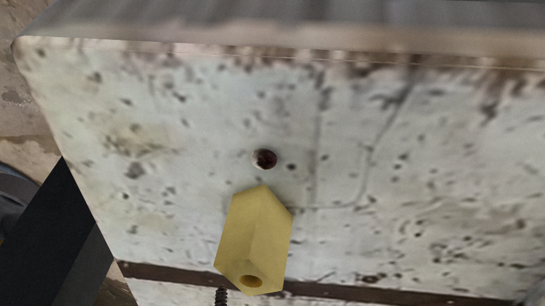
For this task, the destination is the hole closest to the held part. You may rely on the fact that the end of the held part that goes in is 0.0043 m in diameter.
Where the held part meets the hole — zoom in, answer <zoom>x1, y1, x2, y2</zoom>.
<zoom>150, 156, 300, 306</zoom>
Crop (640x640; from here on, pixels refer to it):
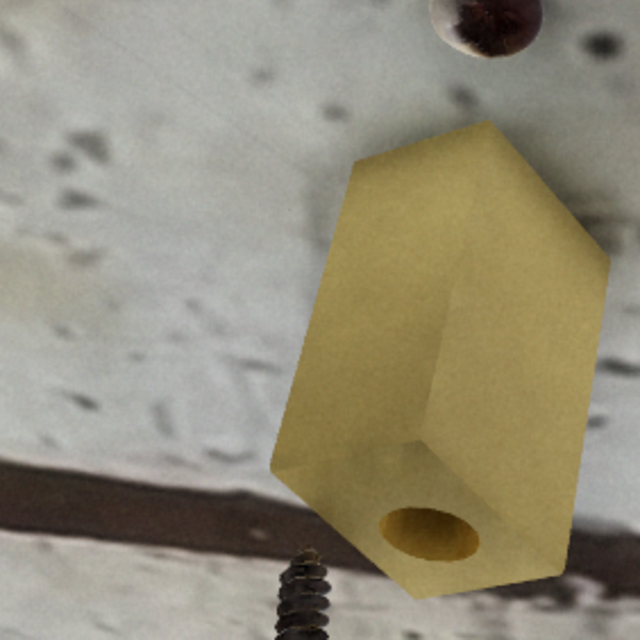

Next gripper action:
Swing the held part's rear end 9° to the left, pivoting on its leading end. Shift the held part 9.6 mm to the right and 5.9 mm nearer to the camera. Then guide it straight in.

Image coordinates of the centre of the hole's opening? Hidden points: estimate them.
(429,534)

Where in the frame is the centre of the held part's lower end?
(306,548)

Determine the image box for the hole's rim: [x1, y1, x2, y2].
[379, 507, 479, 561]

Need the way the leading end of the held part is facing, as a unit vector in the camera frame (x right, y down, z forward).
[-0.01, -0.71, 0.71]

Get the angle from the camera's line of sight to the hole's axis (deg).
61

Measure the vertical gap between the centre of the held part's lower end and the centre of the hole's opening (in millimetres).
0.4

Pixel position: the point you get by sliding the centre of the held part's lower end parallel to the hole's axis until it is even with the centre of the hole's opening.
(307,544)

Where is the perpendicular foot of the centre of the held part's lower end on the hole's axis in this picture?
(428,539)

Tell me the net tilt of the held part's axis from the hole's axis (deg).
9
